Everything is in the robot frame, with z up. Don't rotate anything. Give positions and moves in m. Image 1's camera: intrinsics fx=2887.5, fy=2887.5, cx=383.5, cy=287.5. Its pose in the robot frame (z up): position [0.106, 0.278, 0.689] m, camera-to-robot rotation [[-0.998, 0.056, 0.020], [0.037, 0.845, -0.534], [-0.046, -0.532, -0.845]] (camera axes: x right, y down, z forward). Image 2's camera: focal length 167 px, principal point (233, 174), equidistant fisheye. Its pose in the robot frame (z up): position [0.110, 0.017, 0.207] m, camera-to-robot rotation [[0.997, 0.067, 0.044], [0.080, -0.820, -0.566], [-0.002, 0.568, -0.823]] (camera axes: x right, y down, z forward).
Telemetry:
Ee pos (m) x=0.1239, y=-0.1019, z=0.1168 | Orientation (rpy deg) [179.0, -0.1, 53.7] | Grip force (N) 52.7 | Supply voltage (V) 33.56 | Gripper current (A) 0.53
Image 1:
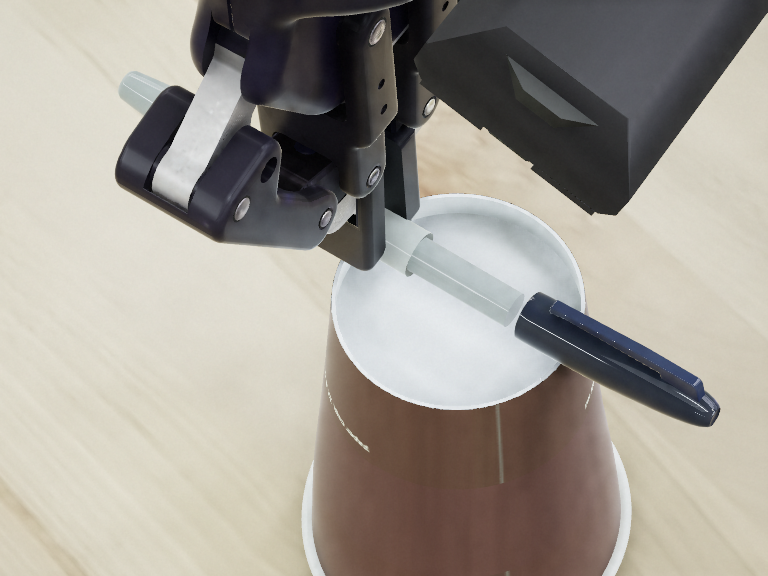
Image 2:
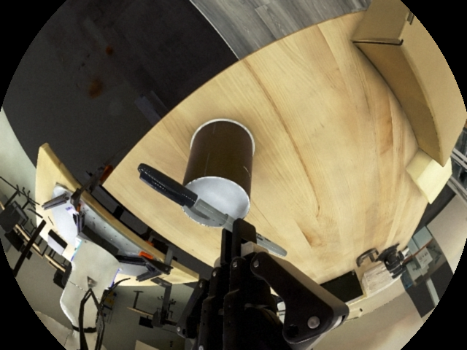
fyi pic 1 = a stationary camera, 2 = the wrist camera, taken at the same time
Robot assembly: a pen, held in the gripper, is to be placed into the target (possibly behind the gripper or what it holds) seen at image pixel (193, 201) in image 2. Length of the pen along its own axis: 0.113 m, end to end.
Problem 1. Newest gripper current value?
0.53 A
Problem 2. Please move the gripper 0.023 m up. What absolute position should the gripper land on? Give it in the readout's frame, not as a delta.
x=0.1239, y=-0.1019, z=0.1398
